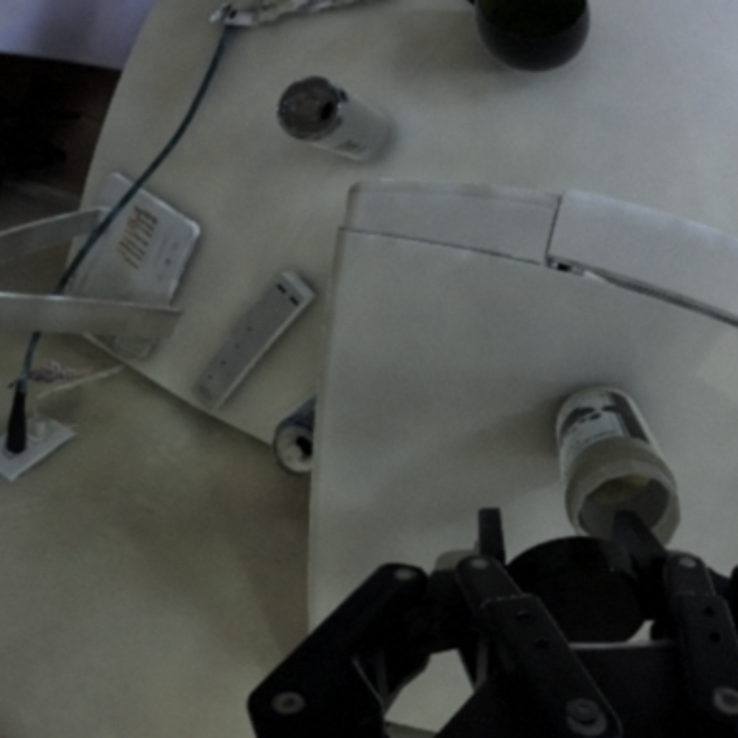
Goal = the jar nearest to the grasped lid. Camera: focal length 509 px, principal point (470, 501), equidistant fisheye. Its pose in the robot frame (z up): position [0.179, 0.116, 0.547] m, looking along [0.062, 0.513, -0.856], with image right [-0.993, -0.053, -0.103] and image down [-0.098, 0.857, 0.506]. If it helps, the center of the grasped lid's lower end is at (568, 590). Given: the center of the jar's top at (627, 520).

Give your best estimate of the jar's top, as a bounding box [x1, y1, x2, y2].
[573, 470, 680, 564]

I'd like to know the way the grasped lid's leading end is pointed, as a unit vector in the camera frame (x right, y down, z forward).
[0.01, -0.63, 0.78]

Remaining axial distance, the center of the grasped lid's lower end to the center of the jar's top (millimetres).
31.6 mm

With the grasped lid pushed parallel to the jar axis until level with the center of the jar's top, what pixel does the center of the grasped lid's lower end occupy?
(563, 531)

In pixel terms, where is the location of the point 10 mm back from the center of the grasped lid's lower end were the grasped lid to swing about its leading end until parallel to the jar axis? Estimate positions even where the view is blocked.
(570, 613)

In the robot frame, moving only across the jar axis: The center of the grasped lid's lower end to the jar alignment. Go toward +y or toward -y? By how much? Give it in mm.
-y, 7.0 mm

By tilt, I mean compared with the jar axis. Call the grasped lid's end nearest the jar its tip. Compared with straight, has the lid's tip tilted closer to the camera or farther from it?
Closer to the camera.

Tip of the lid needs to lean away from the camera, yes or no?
Yes

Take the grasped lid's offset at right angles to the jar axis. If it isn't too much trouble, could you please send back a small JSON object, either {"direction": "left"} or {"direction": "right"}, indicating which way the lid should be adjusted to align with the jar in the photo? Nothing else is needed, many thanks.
{"direction": "right"}

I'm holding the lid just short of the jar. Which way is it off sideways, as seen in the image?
Left.

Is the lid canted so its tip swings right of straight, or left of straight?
Left

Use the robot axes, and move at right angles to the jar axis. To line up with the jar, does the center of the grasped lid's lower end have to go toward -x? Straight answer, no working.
yes

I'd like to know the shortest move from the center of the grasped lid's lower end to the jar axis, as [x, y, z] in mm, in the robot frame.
[-21.5, -7.0, 0.0]

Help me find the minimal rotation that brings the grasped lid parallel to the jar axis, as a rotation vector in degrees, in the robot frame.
[8, 6, 0]
